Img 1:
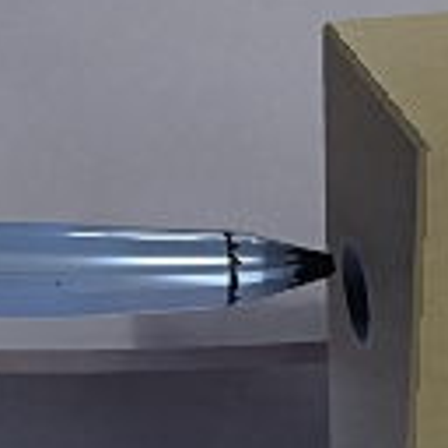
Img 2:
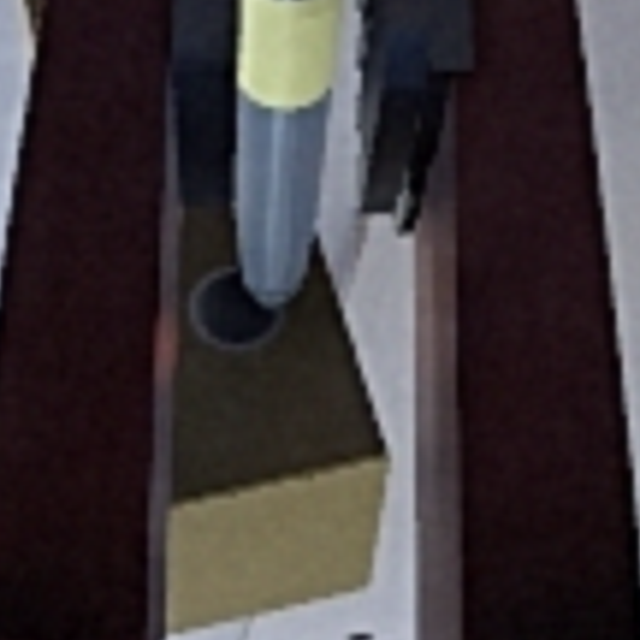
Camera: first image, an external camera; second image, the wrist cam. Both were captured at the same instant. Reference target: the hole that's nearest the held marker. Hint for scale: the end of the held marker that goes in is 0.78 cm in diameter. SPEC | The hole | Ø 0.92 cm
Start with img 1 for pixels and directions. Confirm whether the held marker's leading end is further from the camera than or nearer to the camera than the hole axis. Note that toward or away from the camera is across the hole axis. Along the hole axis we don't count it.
further
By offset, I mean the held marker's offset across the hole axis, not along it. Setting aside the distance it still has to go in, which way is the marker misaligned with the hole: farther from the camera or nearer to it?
Farther
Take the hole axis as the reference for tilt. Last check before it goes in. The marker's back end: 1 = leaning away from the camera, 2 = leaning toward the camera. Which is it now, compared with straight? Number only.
2
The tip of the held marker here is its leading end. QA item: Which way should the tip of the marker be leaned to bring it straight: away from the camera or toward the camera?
The tip should be leaned 4.8° toward the camera.
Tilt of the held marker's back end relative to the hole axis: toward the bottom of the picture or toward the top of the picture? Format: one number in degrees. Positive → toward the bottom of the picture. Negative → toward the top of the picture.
-5.1
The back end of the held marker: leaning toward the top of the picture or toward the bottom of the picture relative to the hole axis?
up
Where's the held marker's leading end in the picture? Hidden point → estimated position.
(331, 264)
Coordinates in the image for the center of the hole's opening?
(355, 292)
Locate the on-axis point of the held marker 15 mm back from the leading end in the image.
(173, 270)
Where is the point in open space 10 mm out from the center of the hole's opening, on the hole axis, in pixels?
(247, 308)
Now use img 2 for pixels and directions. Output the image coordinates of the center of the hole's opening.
(237, 307)
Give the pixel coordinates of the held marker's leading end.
(271, 302)
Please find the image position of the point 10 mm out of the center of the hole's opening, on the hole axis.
(236, 261)
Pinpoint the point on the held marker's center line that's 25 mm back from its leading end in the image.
(276, 202)
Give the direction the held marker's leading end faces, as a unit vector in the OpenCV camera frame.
[-0.06, 0.43, 0.90]
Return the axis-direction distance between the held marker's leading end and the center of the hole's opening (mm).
1.3
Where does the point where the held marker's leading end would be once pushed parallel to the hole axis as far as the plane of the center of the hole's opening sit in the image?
(271, 308)
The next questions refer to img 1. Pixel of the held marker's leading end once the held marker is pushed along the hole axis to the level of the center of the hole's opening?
(344, 262)
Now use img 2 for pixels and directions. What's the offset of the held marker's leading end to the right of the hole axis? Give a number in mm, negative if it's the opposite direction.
3.8
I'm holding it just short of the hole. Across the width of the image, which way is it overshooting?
To the right.
